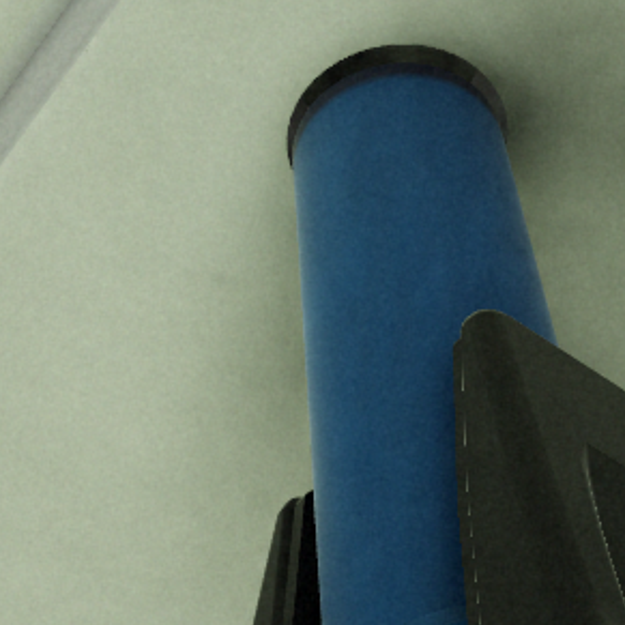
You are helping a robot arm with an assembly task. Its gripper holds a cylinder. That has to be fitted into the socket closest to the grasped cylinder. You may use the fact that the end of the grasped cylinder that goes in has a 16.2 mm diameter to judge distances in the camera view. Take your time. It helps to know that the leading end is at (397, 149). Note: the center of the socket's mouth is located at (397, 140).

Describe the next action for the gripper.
It's lined up and straight, so push it straight in.
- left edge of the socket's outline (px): (288, 158)
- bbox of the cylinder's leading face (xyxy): [292, 59, 500, 233]
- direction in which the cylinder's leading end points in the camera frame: [-0.10, -0.58, 0.81]
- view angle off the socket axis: 35°
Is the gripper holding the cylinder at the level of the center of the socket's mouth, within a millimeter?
yes
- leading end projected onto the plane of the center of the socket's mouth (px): (396, 146)
